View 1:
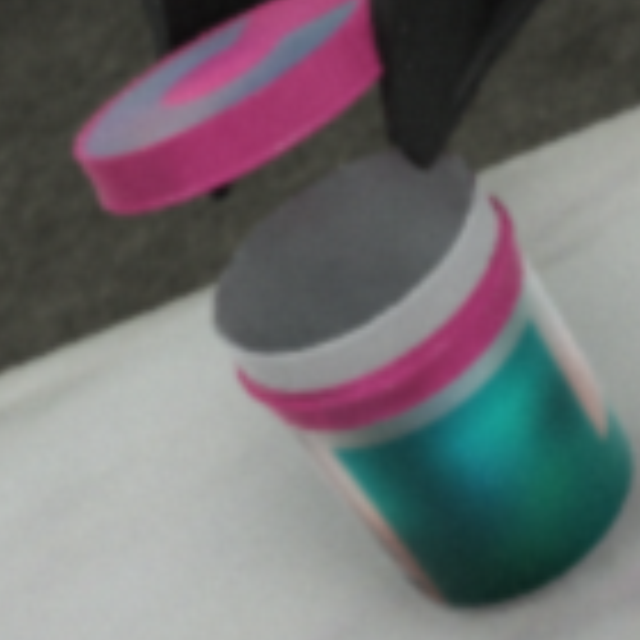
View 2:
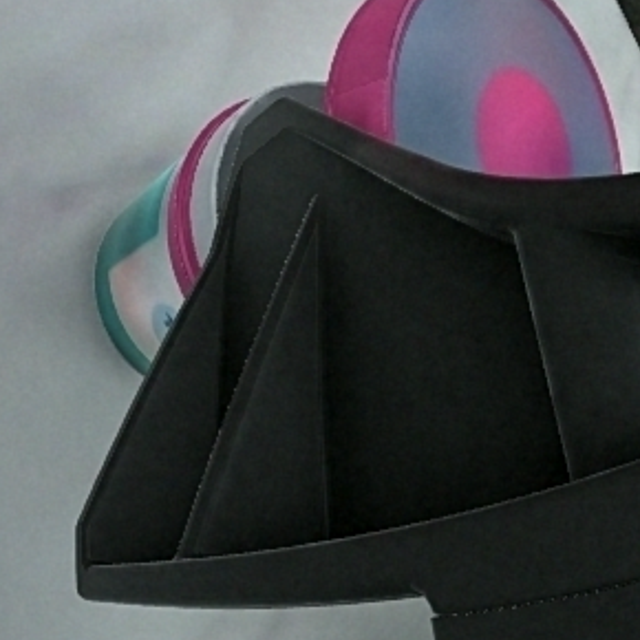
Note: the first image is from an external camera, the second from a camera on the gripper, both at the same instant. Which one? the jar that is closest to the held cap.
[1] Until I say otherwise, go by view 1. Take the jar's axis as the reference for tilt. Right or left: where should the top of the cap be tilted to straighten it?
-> left

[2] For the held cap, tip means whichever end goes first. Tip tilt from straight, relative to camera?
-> 9° toward the camera.
